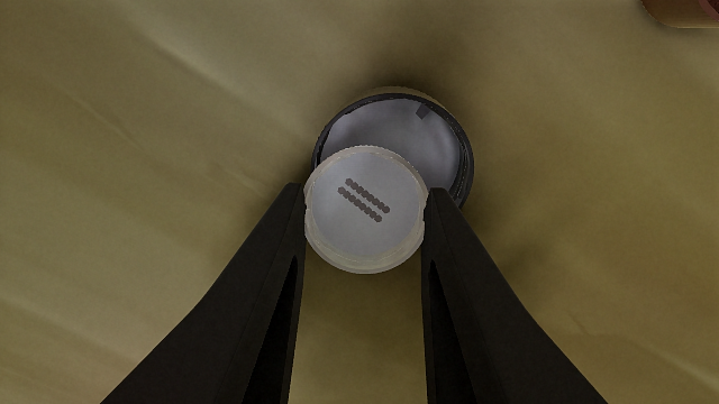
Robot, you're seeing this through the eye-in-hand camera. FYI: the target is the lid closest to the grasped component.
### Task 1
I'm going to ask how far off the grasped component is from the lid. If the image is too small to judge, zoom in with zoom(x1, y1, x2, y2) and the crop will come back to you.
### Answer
zoom(240, 0, 570, 330)
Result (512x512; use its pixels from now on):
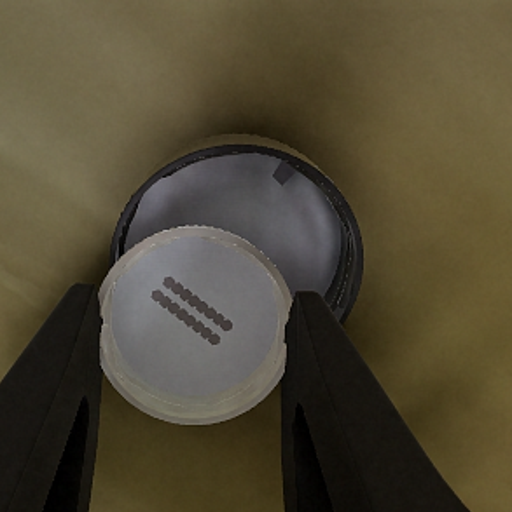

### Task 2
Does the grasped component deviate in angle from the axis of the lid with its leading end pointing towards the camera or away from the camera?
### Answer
away

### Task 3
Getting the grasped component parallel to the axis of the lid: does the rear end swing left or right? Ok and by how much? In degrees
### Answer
left, 2 degrees

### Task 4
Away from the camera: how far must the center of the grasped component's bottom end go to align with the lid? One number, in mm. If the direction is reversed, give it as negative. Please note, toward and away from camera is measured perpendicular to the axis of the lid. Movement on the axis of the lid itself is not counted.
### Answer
-5

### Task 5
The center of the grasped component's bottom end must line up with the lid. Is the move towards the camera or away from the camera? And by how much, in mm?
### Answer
towards, 5 mm

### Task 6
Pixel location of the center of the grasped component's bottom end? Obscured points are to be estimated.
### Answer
[194, 315]

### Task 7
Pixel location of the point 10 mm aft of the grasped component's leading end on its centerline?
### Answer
[193, 329]

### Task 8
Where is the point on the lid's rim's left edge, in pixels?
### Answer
[114, 276]

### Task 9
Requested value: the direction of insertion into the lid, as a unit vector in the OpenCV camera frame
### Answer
[0.04, -0.44, 0.90]

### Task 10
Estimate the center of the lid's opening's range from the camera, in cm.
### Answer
9.2 cm

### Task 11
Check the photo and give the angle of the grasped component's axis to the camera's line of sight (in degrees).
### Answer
12 degrees

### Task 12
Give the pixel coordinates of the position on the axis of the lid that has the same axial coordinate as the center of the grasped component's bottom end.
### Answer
[235, 285]

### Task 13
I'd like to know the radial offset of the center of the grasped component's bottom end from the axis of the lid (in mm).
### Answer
9 mm
